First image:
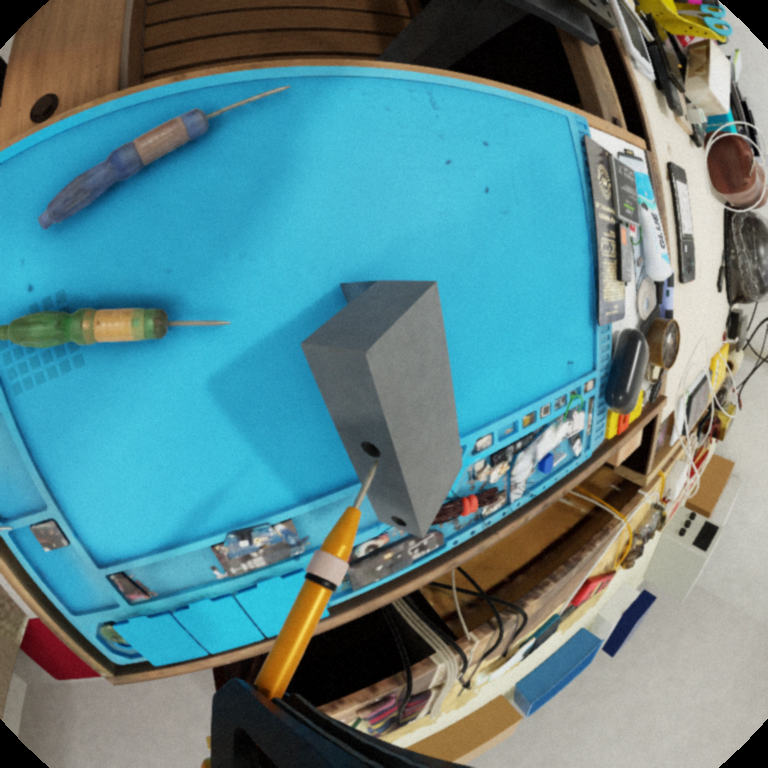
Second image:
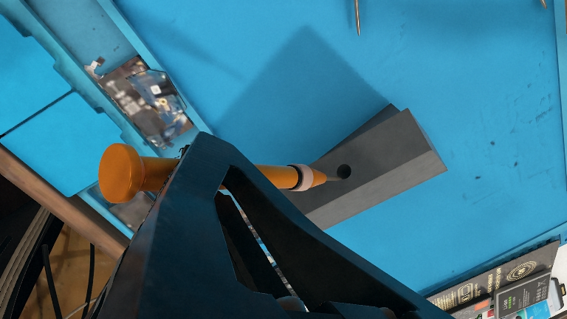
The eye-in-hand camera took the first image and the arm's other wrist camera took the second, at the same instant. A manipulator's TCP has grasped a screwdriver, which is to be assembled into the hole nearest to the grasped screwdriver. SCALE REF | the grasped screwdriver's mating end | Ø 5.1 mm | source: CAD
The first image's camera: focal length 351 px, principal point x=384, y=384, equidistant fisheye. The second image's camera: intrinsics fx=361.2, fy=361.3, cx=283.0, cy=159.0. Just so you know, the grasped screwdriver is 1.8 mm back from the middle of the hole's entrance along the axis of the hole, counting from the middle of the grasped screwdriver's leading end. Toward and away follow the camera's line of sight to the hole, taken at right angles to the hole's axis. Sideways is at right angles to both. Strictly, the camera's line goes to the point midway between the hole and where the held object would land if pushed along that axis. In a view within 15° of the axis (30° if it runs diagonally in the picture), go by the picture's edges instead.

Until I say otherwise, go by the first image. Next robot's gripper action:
Tilt the screwdriver's tail end 10° to the left, pivoting on its leading end. Shift the screwdriver 4 mm to the left. Then guide it straight in.
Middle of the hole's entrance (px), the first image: x=370, y=449
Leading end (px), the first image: x=377, y=460
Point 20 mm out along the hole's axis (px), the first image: x=335, y=496
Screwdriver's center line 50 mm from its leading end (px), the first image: x=308, y=607
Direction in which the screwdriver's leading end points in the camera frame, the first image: [0.36, -0.71, 0.61]
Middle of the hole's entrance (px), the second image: x=343, y=171
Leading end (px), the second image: x=341, y=178
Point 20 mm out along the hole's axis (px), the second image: x=325, y=162
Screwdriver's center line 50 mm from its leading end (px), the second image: x=278, y=177
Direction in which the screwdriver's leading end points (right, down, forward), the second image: [0.58, 0.05, 0.82]
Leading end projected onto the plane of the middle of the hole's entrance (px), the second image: x=342, y=179
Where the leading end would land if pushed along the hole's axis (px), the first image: x=380, y=456
